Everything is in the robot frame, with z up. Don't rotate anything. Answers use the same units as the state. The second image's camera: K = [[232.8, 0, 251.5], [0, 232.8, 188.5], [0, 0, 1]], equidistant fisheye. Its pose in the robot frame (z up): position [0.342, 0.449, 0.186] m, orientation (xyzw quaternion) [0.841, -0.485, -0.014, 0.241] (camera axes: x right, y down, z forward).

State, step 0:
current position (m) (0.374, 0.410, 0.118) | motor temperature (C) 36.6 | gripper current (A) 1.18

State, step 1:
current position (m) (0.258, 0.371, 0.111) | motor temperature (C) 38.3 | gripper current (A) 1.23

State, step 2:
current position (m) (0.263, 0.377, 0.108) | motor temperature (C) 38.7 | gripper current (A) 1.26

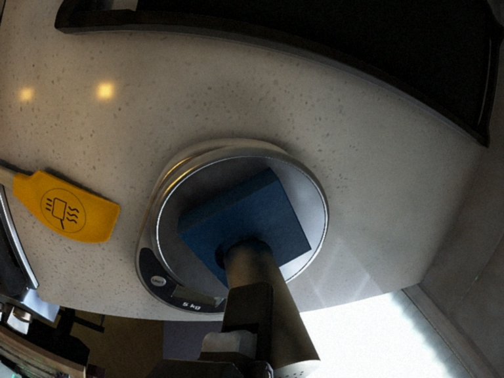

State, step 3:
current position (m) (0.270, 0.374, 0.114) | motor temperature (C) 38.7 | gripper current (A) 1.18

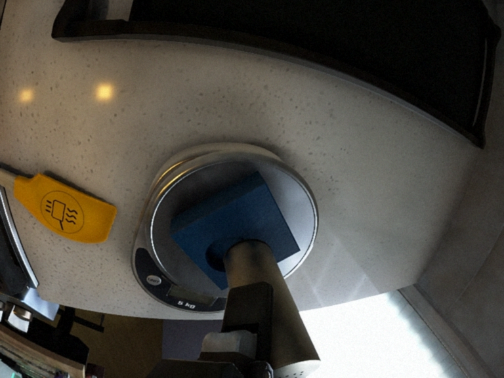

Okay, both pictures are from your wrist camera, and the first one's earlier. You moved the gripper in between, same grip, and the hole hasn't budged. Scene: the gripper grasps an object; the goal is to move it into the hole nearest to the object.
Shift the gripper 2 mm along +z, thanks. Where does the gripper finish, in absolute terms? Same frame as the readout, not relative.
(0.270, 0.374, 0.116)
